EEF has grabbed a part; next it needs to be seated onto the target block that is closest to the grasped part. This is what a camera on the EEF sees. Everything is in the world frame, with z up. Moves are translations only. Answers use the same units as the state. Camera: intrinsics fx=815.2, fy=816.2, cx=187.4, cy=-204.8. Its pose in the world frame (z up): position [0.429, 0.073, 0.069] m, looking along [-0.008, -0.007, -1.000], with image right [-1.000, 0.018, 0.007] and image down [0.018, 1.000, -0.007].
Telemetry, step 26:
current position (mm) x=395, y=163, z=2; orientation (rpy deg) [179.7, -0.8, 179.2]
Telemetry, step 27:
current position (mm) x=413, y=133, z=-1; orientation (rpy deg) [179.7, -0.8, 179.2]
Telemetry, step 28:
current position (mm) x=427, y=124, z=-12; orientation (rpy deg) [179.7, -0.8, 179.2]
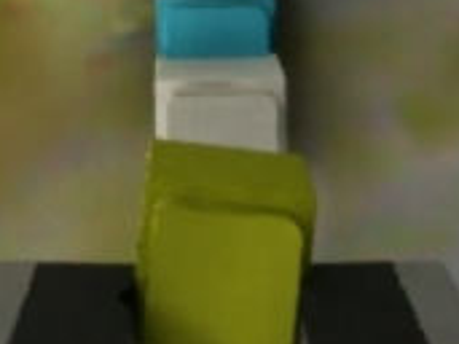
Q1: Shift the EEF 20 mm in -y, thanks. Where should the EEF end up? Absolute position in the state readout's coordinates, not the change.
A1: x=427, y=104, z=-12
